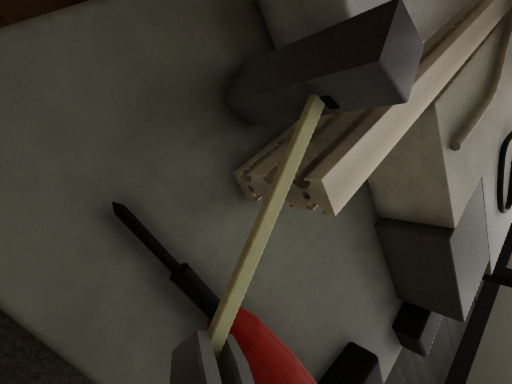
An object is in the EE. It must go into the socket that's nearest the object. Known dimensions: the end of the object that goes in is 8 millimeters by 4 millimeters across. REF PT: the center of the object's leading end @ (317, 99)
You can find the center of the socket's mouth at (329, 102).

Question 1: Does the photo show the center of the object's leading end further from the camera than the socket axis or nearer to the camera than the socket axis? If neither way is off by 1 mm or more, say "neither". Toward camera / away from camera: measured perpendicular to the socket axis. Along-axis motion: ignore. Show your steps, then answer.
Leading end at (317, 99), socket at (329, 102)
Gap along the axis ≈ 2.8 mm
Pushed straight in, it lands at (319, 93)
Its miss has a component of 5.4 px nearer to the camera
Scale that way ≈ 1.24 px/mm
Offset = 5.4 / 1.24 = 4.4 mm
Answer: nearer

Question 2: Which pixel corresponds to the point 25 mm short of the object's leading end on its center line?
(296, 148)

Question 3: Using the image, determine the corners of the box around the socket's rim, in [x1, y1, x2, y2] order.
[317, 94, 341, 109]

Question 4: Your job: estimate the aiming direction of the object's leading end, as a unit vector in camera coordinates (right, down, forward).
[0.40, -0.90, 0.16]

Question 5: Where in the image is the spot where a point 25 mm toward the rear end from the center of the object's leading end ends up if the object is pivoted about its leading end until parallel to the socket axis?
(299, 148)
